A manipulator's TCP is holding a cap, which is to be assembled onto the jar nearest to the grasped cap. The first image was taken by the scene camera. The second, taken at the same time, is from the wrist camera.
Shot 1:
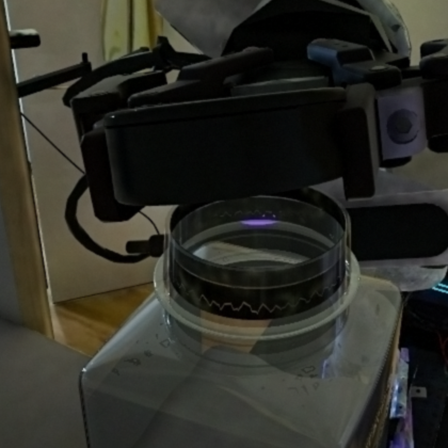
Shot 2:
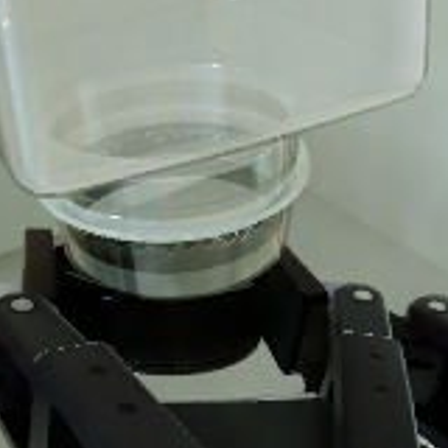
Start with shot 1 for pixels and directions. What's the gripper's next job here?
Tilt the cap's tail end 7° to the right and 20° toward the viewer, pivoting on its leading end. Move the cap 0.51 cm to the right and 1.37 cm away from the viewer. Then push it straight on.
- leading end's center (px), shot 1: [238, 182]
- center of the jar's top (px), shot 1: [259, 218]
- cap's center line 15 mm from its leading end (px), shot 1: [230, 118]
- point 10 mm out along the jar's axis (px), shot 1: [259, 185]
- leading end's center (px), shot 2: [159, 258]
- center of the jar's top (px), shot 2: [176, 228]
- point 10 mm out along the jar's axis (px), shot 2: [178, 265]
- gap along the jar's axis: 1.78 cm
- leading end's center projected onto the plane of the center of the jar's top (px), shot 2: [155, 197]
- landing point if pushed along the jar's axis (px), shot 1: [239, 247]
